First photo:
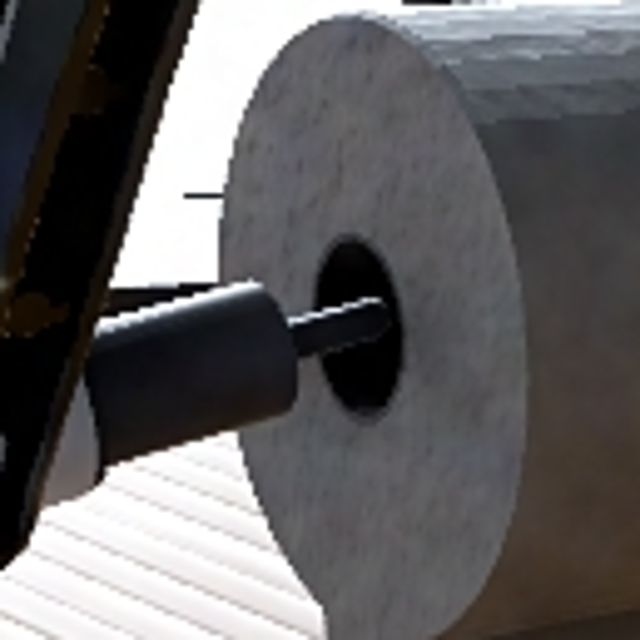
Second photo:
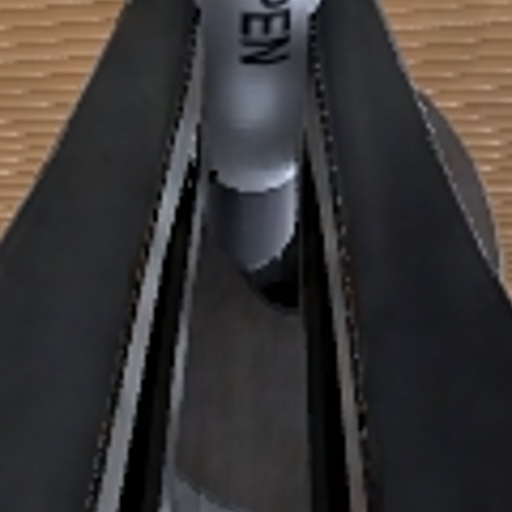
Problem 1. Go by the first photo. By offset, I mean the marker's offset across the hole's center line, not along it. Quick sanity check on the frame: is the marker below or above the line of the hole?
Above
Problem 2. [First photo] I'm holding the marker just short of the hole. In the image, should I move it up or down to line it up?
down
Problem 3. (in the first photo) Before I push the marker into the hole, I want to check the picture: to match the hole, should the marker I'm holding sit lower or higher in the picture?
lower
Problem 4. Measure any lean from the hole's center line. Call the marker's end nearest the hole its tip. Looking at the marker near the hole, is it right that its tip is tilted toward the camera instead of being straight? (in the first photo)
Yes
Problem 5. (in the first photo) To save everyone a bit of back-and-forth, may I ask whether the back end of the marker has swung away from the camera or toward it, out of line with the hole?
Away
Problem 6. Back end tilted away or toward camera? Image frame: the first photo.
away
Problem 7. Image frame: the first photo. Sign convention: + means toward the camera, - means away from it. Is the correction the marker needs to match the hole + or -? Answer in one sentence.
The correction is -.
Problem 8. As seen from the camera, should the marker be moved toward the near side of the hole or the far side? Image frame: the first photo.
far
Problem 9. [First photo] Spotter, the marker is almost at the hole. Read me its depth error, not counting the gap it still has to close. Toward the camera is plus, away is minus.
+5.7 mm
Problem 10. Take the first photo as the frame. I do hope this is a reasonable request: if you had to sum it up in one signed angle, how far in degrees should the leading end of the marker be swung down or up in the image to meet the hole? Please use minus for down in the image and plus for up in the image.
-8°
